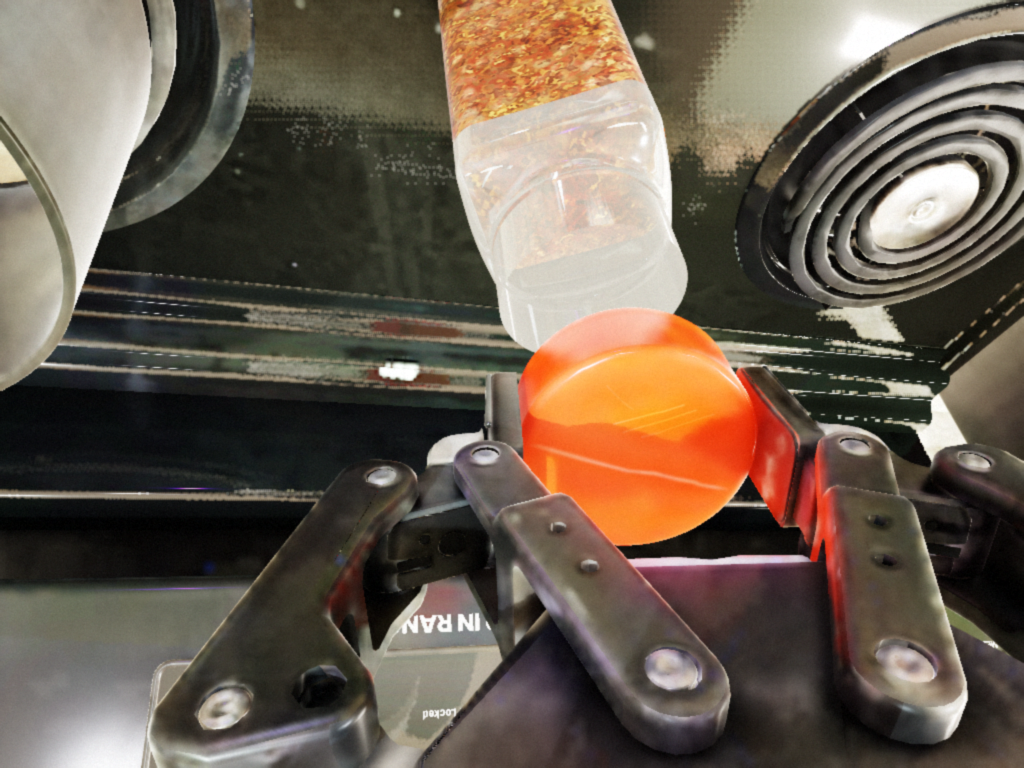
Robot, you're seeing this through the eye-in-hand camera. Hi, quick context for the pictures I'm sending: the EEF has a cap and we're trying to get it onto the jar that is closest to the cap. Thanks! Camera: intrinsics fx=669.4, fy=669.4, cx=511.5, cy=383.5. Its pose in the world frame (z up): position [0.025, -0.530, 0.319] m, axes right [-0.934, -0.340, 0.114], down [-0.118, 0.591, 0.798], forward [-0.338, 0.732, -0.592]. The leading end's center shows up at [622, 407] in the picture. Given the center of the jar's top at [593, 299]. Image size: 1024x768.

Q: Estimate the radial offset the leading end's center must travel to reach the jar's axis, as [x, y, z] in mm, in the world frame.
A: [7.2, -9.6, 0.0]

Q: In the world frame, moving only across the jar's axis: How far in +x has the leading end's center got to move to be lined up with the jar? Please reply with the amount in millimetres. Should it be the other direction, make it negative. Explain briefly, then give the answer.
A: Move right ≈ -0.3 mm, along [-0.81, -0.58, 0.00]
Move away from the camera ≈ -12.0 mm, along [-0.58, 0.81, 0.00]
x: -0.3 × -0.81 + -12.0 × -0.58 = 7.2 mm
=> 7.2

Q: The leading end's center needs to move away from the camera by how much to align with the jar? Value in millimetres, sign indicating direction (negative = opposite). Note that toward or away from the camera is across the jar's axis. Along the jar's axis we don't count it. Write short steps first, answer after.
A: Leading end at [622, 407], jar at [593, 299]
Gap along the axis ≈ 27.3 mm
Pushed straight on, it lands at [601, 327]
Its miss has a component of 28.8 px away from the camera
Scale that way ≈ 2.4 px/mm
Offset = 28.8 / 2.4 = 12.0 mm
=> -12.0

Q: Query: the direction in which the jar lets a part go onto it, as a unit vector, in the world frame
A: [0.00, 0.00, -1.00]

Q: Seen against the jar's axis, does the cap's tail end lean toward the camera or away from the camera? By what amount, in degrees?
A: 24 deg toward

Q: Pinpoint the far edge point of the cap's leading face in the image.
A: [644, 489]

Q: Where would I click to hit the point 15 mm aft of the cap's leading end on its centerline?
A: [632, 440]

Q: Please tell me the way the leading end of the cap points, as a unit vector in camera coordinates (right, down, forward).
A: [-0.03, -0.49, 0.87]

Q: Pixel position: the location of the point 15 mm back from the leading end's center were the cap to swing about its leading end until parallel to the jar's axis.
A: [635, 457]
